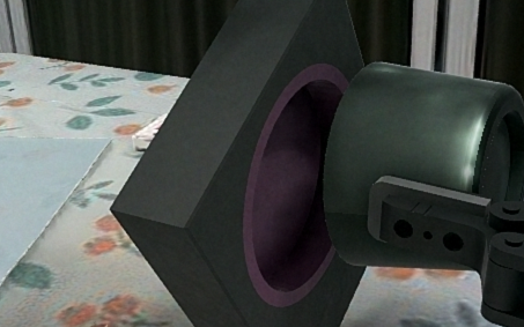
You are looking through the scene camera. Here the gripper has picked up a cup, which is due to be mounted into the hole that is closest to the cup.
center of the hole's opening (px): (307, 187)
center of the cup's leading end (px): (370, 165)
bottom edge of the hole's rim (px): (286, 292)
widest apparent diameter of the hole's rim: 216 px
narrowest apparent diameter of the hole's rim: 93 px
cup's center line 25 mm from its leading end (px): (434, 172)
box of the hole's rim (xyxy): [252, 79, 353, 292]
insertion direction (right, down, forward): [-0.82, -0.20, 0.54]
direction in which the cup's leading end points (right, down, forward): [-0.80, -0.13, 0.58]
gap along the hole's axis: 13.6 mm
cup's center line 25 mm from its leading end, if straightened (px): (434, 176)
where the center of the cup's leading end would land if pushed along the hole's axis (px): (338, 159)
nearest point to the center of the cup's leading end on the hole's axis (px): (341, 194)
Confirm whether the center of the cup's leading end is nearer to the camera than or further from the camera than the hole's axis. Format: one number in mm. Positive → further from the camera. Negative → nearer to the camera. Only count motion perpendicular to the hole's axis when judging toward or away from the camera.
+22.3
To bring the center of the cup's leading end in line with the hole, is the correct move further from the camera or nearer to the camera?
nearer
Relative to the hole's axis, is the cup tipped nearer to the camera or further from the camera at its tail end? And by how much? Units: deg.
3 degrees nearer
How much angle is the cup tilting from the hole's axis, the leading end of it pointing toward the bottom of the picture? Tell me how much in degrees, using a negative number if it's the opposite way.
+4
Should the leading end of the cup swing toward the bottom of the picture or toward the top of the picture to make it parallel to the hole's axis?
up
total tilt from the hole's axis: 5 degrees
